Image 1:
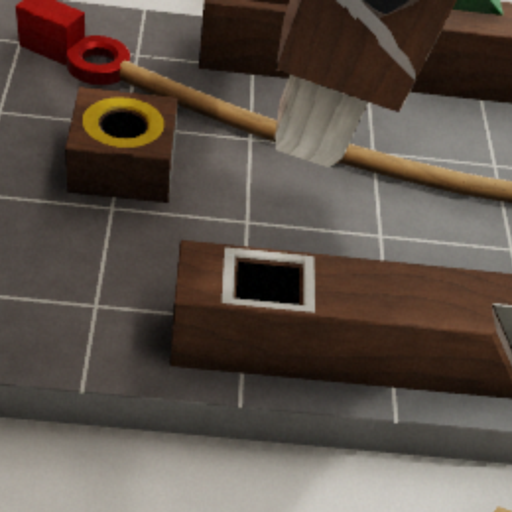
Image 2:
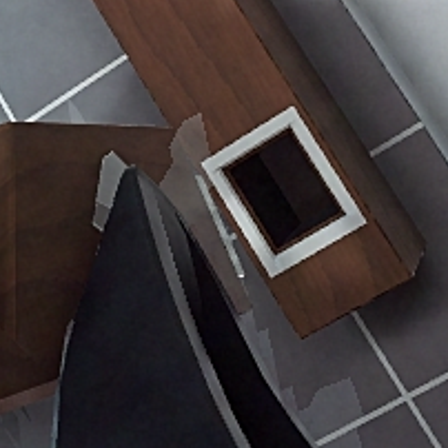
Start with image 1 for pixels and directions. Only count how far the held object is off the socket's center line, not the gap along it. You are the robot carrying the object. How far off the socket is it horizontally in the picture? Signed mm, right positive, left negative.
+1.5 mm

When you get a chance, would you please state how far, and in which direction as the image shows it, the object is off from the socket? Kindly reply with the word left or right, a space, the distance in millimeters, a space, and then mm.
right 1.5 mm

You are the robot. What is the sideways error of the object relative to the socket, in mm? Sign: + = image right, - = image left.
+1.5 mm

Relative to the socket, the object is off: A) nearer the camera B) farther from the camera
B

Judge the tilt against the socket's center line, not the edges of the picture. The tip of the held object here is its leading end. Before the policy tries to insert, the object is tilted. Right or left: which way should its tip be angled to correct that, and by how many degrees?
Right, 11 degrees

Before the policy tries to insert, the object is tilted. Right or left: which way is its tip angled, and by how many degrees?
Left, 11 degrees

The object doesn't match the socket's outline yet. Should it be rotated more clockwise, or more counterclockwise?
It should be rotated more counterclockwise.

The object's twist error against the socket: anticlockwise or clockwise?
The twist error is clockwise.

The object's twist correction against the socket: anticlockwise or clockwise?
The twist correction is anticlockwise.
